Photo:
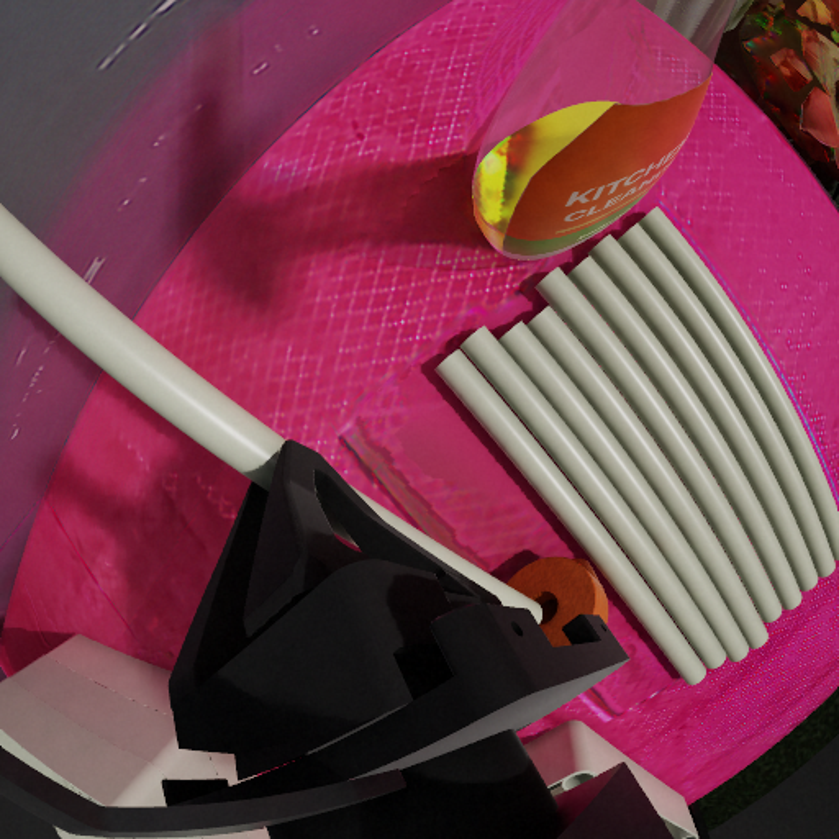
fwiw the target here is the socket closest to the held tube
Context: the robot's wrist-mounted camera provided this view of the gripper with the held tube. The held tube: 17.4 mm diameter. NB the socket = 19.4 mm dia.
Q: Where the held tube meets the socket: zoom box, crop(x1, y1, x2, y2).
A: crop(450, 570, 620, 740)
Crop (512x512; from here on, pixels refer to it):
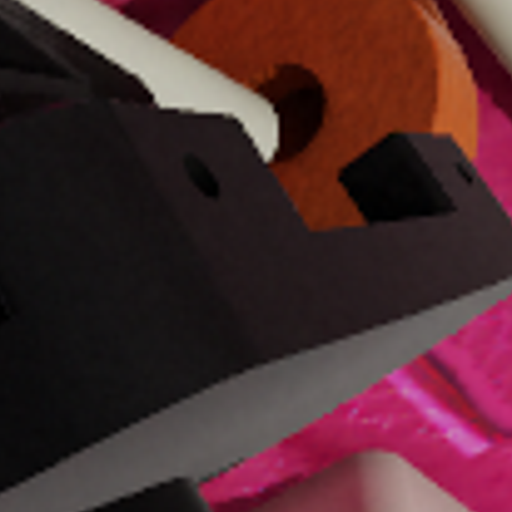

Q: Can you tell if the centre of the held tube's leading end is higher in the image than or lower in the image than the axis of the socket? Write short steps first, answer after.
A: Leading end at (233, 140), socket at (275, 113)
Gap along the axis ≈ 9.3 mm
Pushed straight in, it lands at (259, 157)
Its miss has a component of 45.4 px toward the bottom of the picture
Scale that way ≈ 5.8 px/mm
Offset = 45.4 / 5.8 = 7.8 mm
Answer: lower

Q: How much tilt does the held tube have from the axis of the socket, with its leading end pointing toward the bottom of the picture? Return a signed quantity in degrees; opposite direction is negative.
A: -4

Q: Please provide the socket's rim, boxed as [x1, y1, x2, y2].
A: [225, 62, 326, 166]

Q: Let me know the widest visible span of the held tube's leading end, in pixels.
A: 105

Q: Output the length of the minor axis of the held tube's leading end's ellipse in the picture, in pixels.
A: 80

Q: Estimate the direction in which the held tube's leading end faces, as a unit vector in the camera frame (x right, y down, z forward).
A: [0.70, 0.58, 0.41]

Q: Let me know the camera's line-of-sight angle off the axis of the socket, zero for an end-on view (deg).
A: 35
